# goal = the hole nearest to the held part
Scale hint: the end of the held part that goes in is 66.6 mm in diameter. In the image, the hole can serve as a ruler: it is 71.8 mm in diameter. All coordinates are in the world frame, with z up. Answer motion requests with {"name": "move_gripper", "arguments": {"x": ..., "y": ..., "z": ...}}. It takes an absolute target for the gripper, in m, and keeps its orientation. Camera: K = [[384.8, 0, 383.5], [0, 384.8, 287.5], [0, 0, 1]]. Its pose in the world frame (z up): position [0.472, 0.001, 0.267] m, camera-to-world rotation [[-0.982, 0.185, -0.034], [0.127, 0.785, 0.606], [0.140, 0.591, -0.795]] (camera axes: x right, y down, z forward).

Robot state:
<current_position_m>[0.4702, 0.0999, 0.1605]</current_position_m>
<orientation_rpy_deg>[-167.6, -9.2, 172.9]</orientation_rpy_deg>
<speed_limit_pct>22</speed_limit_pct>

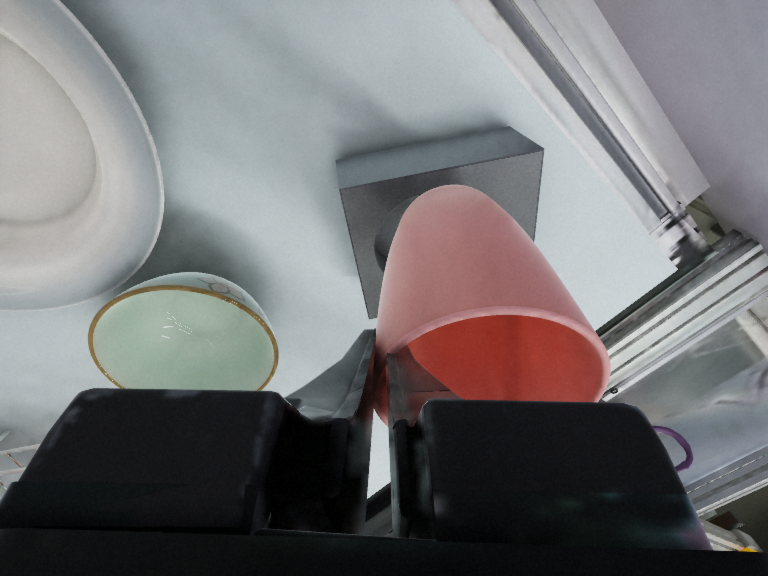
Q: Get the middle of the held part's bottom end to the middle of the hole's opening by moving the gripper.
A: {"name": "move_gripper", "arguments": {"x": 0.4753, "y": 0.1281, "z": 0.1265}}
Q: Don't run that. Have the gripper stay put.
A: {"name": "move_gripper", "arguments": {"x": 0.4702, "y": 0.0999, "z": 0.1605}}
